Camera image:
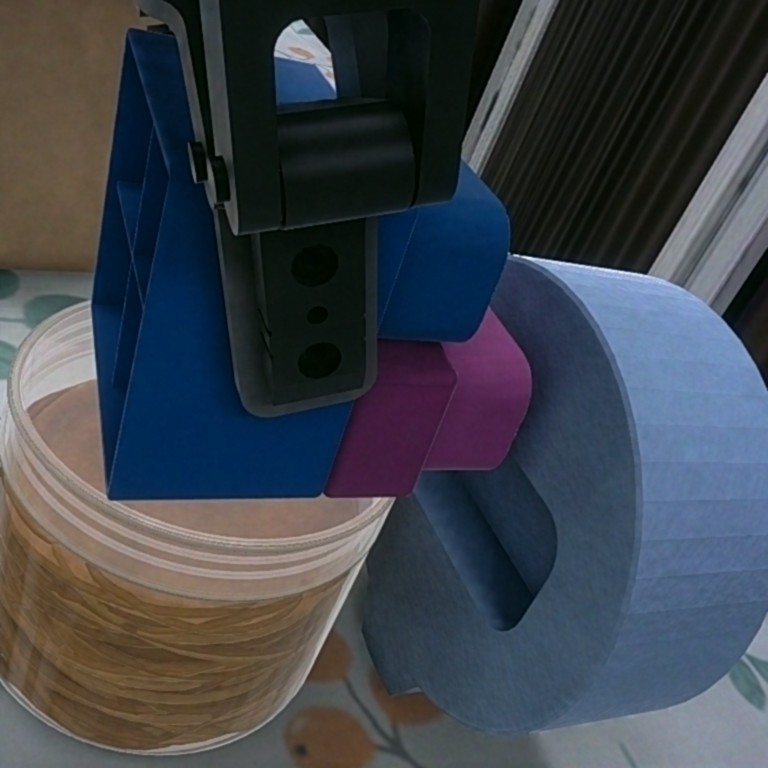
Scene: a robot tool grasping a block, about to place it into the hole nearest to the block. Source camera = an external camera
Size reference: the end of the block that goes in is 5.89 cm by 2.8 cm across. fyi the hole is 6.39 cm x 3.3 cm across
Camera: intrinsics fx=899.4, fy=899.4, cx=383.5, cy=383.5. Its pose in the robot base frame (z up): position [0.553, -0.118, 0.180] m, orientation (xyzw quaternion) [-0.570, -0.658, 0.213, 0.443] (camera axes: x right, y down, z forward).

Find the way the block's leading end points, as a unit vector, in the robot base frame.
[-0.28, 0.96, 0.06]
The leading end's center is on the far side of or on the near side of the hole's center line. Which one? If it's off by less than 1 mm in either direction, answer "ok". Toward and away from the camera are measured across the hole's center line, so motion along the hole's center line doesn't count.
Near side
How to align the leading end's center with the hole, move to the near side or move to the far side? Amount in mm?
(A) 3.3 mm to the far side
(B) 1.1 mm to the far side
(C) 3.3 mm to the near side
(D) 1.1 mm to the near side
A
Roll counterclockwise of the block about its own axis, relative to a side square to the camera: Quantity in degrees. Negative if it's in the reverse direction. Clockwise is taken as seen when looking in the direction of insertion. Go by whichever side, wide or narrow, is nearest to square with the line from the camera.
-33
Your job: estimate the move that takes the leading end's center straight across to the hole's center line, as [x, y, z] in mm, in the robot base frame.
[15.7, 5.7, -26.0]
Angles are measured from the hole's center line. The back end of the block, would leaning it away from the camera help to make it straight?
No
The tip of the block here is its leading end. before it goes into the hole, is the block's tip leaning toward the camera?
yes
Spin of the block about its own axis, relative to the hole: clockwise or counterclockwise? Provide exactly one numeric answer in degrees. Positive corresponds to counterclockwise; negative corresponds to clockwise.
1
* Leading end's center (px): [461, 348]
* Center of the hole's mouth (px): [466, 487]
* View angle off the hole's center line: 55°
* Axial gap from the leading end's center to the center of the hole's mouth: 5.0 mm
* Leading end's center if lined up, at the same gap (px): [447, 487]
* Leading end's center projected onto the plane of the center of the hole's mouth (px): [479, 350]
